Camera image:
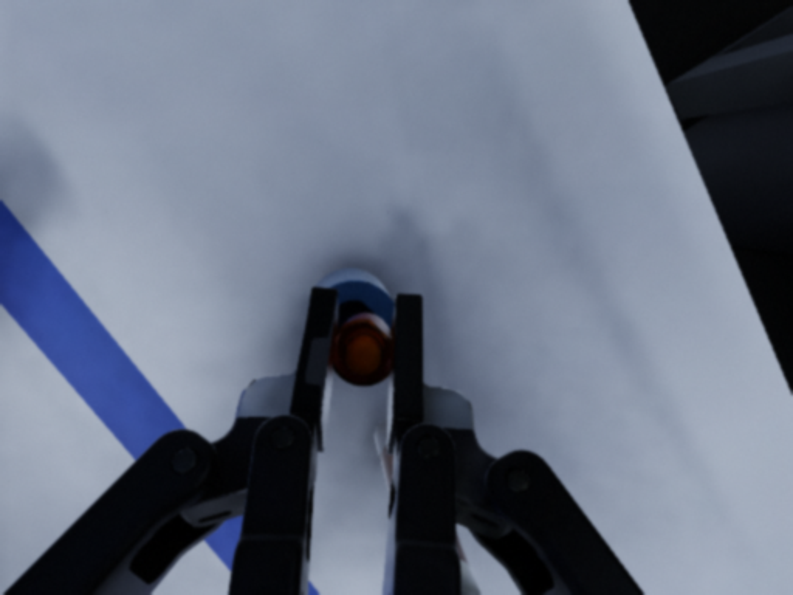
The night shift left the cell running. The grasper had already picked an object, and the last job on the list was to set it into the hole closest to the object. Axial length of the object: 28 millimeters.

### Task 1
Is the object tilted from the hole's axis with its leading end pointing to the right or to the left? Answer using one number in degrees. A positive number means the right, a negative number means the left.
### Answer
+5
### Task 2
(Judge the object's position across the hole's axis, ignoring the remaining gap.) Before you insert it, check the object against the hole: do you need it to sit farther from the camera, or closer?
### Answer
Farther
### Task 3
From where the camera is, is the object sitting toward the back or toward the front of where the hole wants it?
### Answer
front
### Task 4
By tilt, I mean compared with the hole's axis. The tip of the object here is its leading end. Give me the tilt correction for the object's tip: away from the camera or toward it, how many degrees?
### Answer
Toward the camera, 6°
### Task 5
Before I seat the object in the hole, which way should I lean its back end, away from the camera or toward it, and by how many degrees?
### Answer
Away from the camera, by 6 degrees.
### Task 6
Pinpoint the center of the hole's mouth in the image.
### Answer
[354, 326]
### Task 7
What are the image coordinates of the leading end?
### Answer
[365, 336]
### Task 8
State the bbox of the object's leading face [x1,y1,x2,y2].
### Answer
[341, 312, 389, 359]
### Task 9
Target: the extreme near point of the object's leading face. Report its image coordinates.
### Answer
[359, 313]
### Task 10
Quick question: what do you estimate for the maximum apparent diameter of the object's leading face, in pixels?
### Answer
48 px
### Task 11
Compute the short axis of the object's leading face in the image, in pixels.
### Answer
47 px
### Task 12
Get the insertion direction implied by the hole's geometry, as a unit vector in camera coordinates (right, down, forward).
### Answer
[-0.15, -0.21, 0.97]
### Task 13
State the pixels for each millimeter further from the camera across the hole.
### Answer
2.7
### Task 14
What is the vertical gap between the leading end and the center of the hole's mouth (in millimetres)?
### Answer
21.6 mm
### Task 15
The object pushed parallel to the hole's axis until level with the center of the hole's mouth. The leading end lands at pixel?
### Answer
[359, 318]
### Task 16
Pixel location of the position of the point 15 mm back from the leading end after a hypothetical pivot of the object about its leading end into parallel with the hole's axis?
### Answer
[370, 350]
